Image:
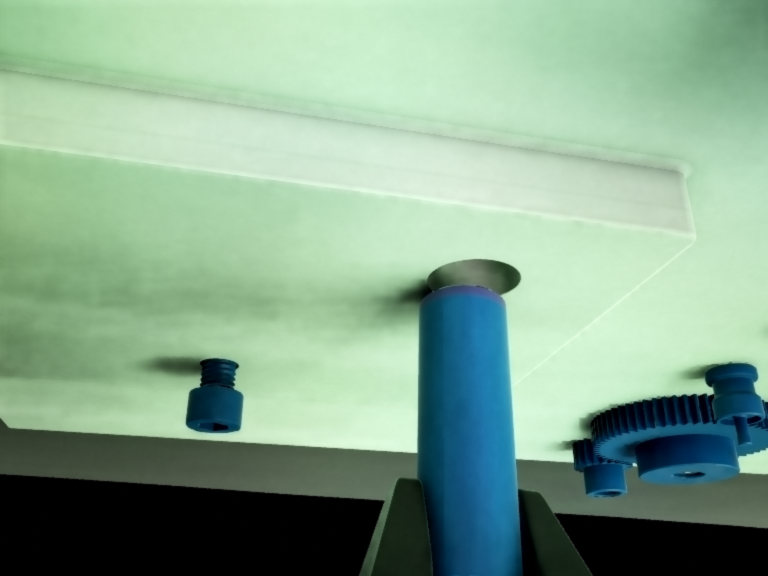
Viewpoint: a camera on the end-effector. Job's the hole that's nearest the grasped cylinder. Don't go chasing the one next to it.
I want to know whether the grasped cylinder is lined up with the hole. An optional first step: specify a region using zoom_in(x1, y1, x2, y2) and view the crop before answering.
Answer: zoom_in(220, 156, 640, 576)
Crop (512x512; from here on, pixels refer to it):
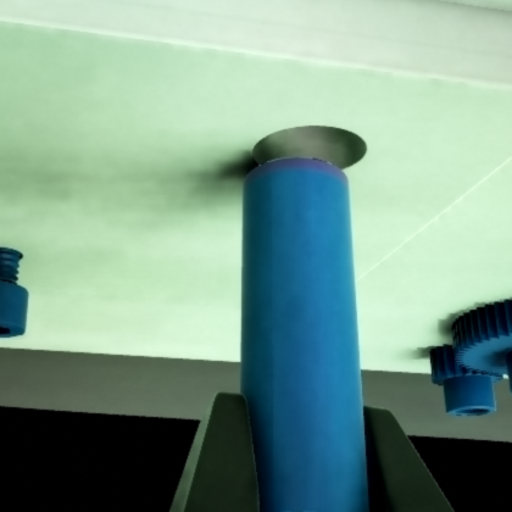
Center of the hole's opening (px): (309, 152)
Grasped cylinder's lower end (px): (295, 183)
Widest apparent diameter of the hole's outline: 113 px
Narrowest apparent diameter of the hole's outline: 49 px
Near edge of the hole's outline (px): (308, 126)
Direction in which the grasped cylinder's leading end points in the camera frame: [0.04, -0.85, 0.53]
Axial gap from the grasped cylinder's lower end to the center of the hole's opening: 3.6 mm
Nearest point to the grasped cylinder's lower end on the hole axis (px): (310, 174)
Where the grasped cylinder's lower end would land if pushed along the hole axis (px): (294, 161)
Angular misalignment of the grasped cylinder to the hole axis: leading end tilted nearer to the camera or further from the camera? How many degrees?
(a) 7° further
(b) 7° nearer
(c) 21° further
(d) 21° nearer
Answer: a
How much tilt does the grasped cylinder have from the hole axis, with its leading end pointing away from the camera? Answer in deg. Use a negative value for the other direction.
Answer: +7
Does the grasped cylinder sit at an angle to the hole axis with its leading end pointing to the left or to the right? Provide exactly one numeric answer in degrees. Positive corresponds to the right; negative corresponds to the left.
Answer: +1
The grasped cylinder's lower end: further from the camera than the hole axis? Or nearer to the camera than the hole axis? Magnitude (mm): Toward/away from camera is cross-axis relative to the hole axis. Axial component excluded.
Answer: 3.0 mm further
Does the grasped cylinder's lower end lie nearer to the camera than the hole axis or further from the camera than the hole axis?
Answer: Further
